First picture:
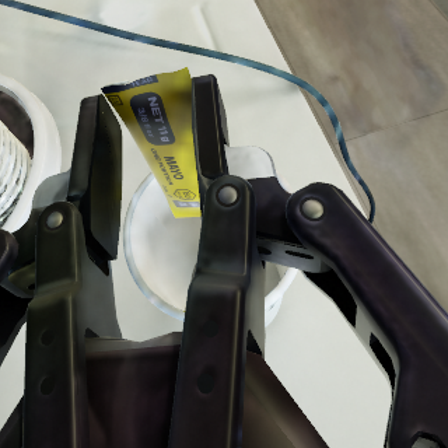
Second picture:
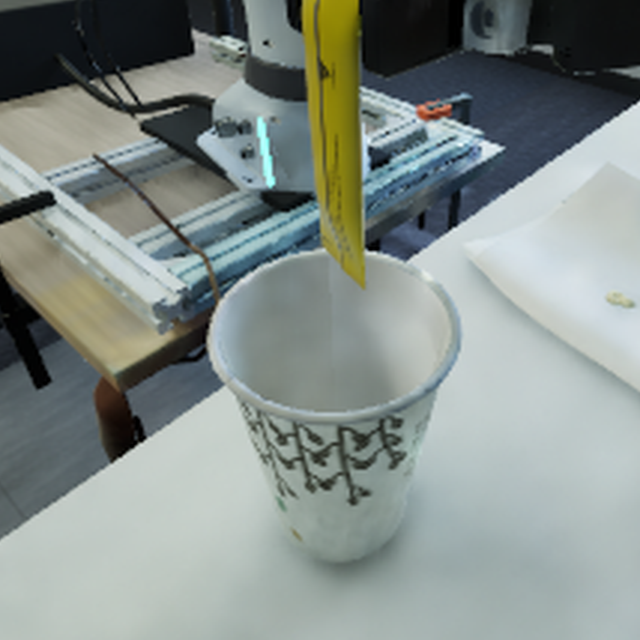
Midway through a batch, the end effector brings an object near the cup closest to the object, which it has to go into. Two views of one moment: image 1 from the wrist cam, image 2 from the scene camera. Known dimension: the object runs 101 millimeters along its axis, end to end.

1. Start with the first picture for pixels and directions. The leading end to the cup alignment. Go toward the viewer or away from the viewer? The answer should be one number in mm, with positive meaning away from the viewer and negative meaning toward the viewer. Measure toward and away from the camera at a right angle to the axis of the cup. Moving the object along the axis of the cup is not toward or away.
4
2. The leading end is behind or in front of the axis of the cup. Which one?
In front
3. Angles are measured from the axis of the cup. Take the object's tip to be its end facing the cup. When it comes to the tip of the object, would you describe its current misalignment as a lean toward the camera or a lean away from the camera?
Toward
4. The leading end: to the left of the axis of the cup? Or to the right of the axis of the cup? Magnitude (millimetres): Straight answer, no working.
1 mm right
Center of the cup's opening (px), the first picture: x=209, y=225
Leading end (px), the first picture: x=206, y=216
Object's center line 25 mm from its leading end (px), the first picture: x=195, y=190
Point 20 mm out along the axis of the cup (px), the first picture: x=202, y=209
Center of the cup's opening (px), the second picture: x=337, y=321
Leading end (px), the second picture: x=342, y=268
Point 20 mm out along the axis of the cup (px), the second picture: x=336, y=277
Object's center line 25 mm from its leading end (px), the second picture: x=338, y=207
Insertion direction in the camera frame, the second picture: [-0.05, 0.80, 0.60]
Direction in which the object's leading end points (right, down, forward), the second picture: [-0.02, 0.77, 0.64]
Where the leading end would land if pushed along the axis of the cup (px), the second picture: x=343, y=314
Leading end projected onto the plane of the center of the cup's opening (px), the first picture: x=213, y=232
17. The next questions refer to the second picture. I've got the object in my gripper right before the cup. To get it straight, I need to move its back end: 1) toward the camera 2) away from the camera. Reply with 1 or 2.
2
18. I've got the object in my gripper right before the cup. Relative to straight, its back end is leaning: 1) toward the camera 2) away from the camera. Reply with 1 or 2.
1
